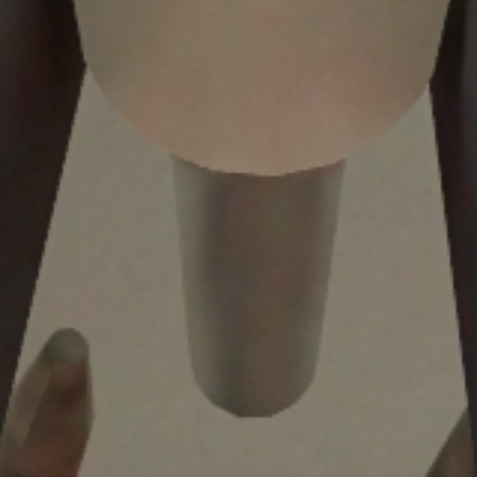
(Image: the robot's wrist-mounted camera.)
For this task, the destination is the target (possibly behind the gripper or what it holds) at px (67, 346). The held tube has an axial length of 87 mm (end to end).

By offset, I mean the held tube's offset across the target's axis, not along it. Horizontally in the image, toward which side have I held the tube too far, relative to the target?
The right.
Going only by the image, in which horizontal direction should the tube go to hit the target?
Leftward
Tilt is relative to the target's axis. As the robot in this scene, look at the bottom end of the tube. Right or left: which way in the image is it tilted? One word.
right
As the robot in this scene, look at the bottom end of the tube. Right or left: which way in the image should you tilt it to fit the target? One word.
left
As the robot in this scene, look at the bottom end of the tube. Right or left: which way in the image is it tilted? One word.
right
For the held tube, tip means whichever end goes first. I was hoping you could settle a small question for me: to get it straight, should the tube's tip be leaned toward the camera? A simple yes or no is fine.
Yes
